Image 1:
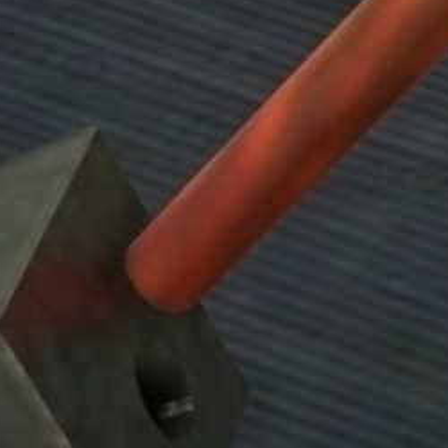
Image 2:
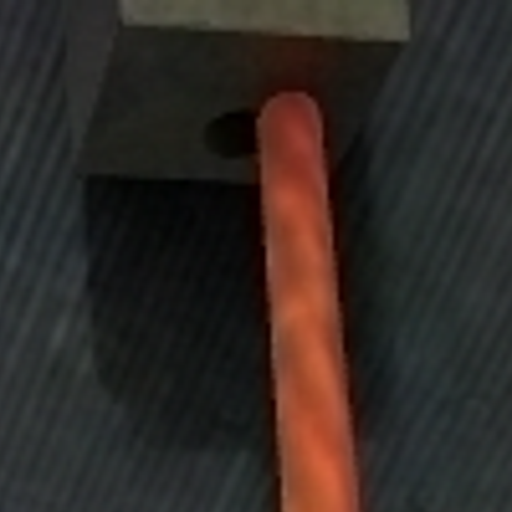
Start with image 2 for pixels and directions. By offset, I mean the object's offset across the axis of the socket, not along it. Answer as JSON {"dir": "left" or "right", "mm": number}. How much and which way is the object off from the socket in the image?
{"dir": "right", "mm": 7.0}
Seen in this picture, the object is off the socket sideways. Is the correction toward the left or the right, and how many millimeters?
Toward the left, 7.0 mm
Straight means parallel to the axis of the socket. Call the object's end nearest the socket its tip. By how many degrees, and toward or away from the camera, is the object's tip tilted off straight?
26 degrees, away from the camera.
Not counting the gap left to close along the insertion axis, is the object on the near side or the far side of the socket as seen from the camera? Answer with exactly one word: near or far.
near
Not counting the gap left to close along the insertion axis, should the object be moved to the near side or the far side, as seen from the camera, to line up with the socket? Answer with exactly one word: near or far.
far
